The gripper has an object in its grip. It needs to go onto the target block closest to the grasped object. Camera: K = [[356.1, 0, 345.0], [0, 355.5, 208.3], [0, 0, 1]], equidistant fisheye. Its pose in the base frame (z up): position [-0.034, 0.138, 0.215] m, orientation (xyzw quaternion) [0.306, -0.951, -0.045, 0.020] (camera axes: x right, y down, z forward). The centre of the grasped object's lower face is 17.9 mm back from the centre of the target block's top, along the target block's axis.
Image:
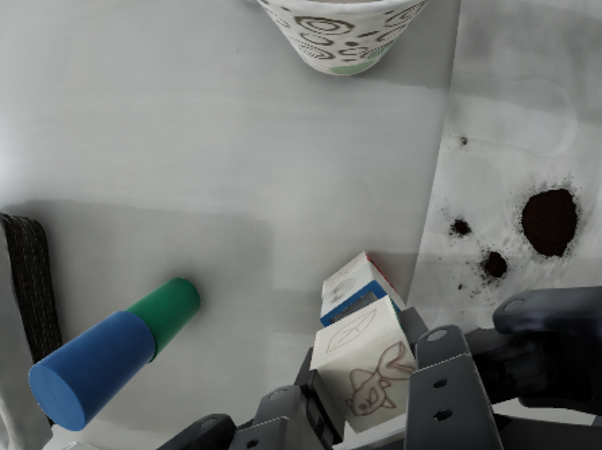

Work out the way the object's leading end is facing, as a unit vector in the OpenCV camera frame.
[0.00, -0.08, 1.00]
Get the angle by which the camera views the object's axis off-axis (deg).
27°
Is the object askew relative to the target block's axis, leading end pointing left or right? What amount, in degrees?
Right, 1°
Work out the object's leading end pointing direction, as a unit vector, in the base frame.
[-0.02, 0.01, -1.00]
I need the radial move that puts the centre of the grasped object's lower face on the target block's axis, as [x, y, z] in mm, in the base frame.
[0.2, -0.1, 0.0]
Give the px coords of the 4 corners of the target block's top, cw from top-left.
(318, 319), (375, 278), (415, 328), (360, 366)
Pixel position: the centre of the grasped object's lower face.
(371, 344)
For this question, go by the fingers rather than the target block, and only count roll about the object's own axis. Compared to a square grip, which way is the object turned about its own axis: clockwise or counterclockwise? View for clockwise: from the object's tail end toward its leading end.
Counterclockwise
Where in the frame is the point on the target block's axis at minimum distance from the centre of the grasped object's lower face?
(370, 343)
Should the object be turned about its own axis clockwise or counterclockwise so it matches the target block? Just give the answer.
Counterclockwise
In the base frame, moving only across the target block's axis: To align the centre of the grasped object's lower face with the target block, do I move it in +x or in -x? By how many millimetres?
+x, 0.2 mm
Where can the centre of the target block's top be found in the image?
(367, 324)
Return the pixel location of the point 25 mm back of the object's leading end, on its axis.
(376, 378)
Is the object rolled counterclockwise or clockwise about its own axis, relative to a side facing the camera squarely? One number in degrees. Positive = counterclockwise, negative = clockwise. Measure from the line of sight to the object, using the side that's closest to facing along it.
21
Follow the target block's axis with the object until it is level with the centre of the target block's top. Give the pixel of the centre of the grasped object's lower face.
(367, 325)
